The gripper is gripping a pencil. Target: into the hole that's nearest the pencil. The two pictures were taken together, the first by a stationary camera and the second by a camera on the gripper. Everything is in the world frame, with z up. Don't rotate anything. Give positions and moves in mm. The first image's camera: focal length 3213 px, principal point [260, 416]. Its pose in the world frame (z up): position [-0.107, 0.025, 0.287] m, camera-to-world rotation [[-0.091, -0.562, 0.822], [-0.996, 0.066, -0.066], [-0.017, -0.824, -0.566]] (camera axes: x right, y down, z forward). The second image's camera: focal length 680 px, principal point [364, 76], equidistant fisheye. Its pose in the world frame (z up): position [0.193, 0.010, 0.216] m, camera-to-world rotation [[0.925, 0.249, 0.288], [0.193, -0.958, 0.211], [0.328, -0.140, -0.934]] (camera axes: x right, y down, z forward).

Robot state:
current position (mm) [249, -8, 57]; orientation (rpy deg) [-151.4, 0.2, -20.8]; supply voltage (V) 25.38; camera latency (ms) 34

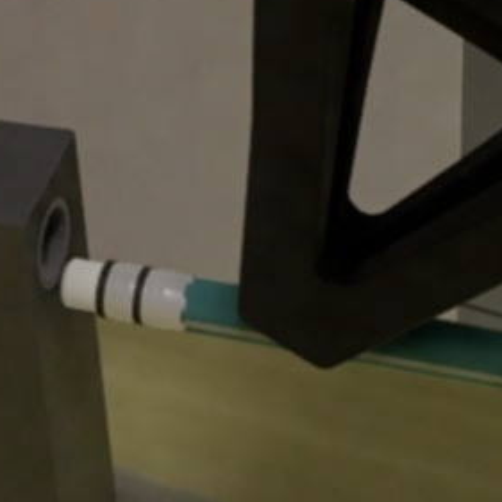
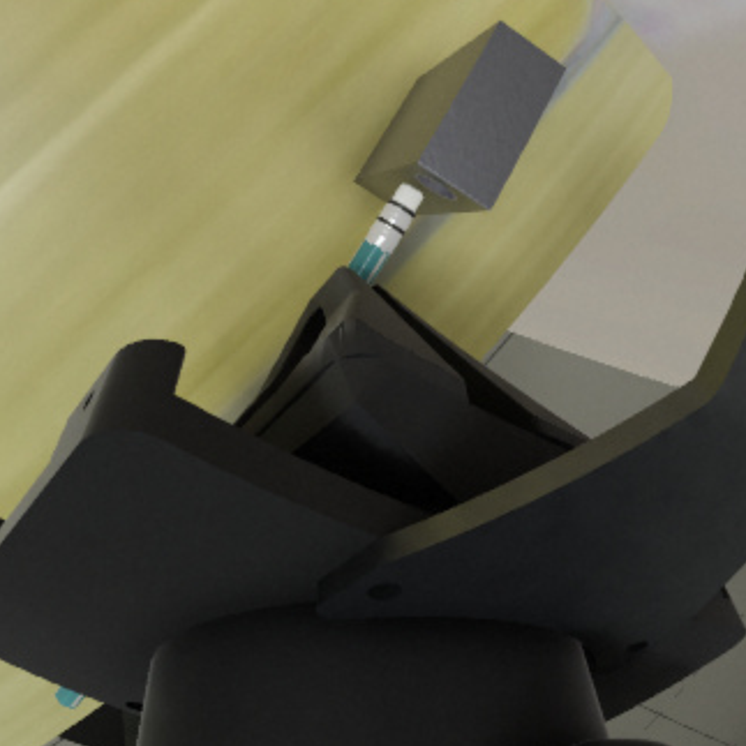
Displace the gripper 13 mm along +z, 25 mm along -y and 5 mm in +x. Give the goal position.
[254, -33, 70]
